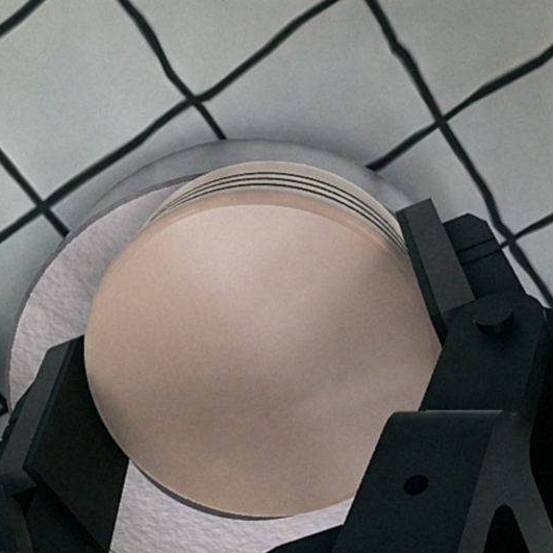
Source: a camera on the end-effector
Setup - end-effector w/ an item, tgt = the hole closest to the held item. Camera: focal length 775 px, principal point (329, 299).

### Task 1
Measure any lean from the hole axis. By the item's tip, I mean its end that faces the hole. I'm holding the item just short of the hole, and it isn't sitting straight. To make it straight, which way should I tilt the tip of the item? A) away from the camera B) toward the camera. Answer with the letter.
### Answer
B

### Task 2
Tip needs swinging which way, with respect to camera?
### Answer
Toward the camera.

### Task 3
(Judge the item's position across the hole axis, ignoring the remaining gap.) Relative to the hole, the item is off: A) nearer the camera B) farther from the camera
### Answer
A

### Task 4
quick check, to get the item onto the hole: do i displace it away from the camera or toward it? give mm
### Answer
away from the camera, 31.8 mm

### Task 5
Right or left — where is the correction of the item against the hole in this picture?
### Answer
Left

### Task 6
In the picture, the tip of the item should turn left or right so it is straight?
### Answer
left

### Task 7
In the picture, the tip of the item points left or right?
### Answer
right

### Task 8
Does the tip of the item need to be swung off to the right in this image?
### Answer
No.
